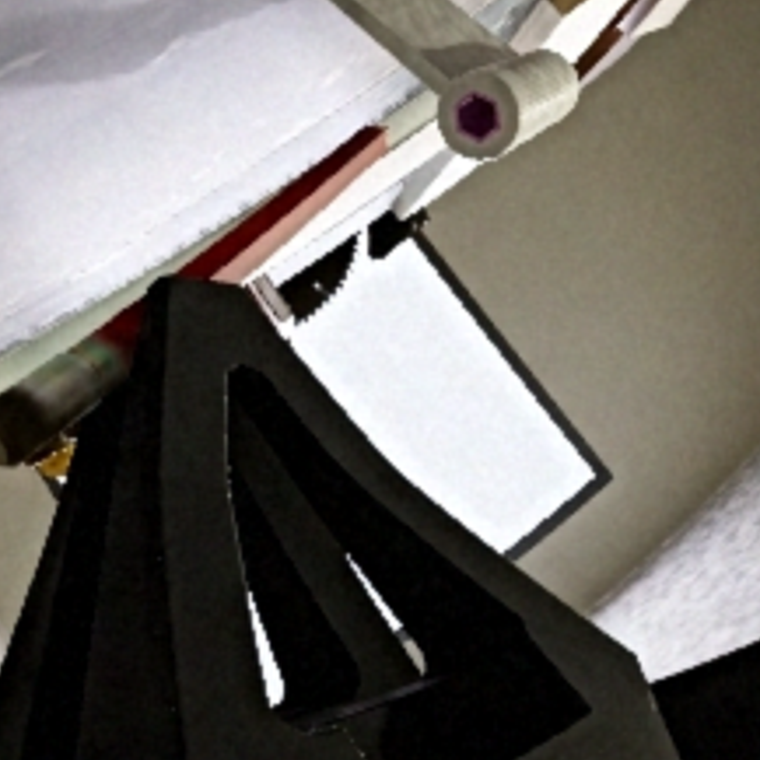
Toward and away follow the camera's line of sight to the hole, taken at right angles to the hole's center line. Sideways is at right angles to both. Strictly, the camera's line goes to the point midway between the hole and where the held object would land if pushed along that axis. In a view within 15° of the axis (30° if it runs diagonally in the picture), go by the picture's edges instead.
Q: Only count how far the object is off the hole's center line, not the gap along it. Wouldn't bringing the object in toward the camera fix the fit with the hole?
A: Yes
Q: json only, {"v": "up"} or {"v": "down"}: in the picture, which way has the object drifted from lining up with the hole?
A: {"v": "up"}
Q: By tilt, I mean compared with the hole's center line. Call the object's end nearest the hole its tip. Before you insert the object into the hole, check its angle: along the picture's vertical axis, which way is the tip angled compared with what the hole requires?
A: Up
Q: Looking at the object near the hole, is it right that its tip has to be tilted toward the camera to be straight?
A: Yes
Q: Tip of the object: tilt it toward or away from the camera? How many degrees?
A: Toward, 4°
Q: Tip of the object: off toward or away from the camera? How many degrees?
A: Away, 4°
